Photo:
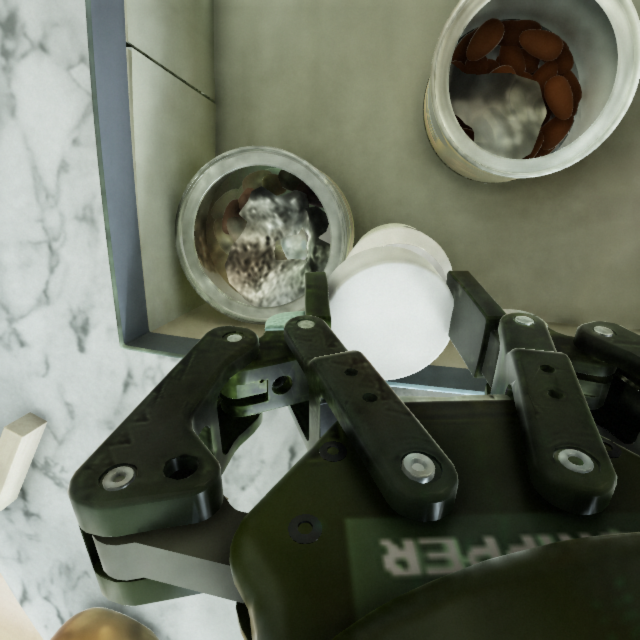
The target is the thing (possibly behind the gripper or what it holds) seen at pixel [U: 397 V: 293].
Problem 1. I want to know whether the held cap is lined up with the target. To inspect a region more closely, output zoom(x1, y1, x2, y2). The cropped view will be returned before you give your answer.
zoom(260, 160, 520, 420)
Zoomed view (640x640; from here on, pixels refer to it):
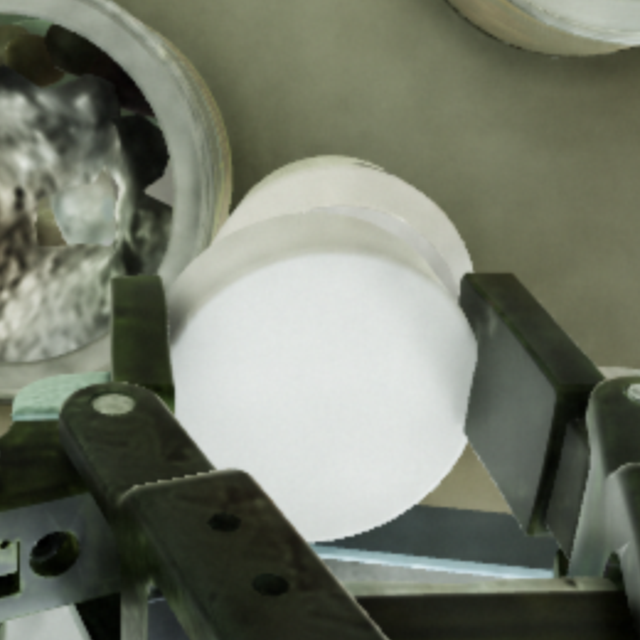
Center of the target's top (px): [337, 327]
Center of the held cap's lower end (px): [299, 359]
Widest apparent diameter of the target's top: 250 px
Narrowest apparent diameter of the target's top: 237 px
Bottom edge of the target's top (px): [333, 446]
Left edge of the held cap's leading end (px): [145, 367]
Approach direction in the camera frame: [0.13, -0.22, 0.97]
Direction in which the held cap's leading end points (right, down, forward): [-0.05, -0.45, 0.89]
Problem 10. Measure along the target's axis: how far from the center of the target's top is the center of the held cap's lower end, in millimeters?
Hard to tell from nearly end-on: about 11 to 32 mm. A look from the side would help.
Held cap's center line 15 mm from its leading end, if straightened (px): [299, 380]
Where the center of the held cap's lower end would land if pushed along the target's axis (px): [299, 336]
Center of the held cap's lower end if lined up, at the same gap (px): [341, 349]
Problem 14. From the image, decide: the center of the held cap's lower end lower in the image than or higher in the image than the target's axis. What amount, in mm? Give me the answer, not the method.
Lower, 1.8 mm
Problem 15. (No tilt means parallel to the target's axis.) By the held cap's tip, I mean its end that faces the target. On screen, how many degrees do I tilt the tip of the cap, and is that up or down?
14°, down
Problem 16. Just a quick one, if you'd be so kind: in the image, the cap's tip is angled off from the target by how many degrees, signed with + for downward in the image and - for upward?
-14°
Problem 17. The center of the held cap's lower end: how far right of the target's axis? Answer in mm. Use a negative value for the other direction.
-6.3
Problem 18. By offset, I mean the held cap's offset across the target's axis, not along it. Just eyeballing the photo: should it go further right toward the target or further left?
It should go further right.
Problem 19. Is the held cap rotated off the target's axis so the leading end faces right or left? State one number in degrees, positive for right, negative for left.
-10
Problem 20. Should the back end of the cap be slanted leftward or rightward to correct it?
It should be slanted leftward.
